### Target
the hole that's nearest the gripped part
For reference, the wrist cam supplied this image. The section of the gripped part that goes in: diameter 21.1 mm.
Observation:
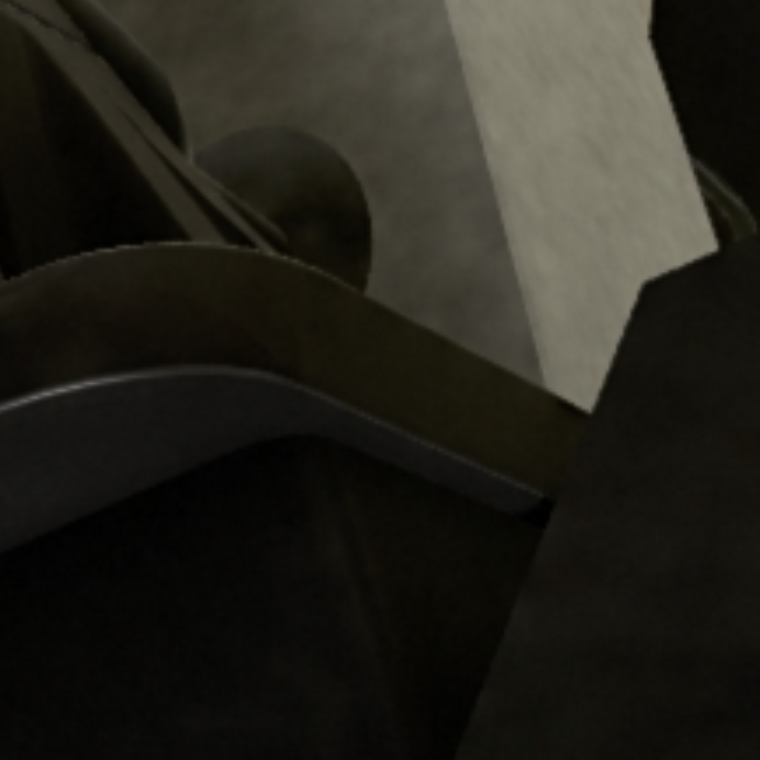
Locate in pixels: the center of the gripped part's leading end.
(253, 264)

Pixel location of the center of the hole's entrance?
(246, 263)

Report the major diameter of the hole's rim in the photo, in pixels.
292 px

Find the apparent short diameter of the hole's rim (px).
230 px

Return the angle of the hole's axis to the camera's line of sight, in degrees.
40°

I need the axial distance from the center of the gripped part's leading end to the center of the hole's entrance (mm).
17.8 mm

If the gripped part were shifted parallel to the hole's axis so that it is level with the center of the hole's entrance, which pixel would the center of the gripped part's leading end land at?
(369, 332)

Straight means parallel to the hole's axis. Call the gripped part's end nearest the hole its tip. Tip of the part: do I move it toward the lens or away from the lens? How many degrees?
Toward the lens, 3°

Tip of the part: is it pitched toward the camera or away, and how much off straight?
Away, 3°

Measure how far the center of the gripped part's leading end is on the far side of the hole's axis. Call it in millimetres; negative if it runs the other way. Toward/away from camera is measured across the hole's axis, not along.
-15.5

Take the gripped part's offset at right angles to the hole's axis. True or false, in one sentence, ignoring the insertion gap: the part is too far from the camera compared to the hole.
False, it is not too far from the camera.
